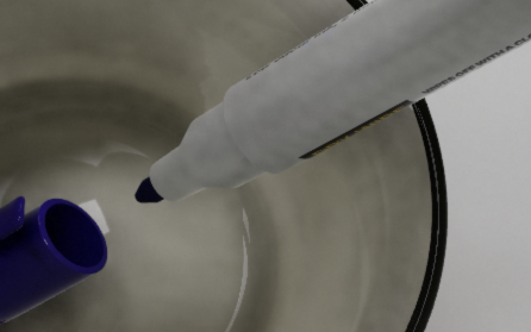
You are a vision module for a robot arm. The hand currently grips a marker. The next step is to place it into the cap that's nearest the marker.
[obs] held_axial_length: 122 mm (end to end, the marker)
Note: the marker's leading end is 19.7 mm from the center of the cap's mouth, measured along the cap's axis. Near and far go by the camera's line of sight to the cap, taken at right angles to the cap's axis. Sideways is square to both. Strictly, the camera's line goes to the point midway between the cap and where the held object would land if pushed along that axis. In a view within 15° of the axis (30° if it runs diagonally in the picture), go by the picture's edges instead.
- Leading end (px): (137, 198)
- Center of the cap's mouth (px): (75, 235)
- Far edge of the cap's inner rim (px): (93, 224)
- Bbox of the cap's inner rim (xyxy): [44, 204, 103, 267]
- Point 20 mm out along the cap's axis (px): (159, 185)
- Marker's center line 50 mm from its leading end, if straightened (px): (387, 52)
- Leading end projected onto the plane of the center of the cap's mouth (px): (51, 249)
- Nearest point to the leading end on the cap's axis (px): (158, 186)
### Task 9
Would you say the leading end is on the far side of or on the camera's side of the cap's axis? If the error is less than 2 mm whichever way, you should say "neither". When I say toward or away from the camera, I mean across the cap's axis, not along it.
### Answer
Camera's side
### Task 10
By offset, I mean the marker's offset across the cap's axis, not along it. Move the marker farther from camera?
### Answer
Yes
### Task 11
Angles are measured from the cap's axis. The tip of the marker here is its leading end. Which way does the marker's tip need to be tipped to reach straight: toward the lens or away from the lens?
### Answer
Toward the lens, by 12°.
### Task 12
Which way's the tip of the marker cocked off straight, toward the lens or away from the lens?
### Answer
Away
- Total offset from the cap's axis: 8 mm
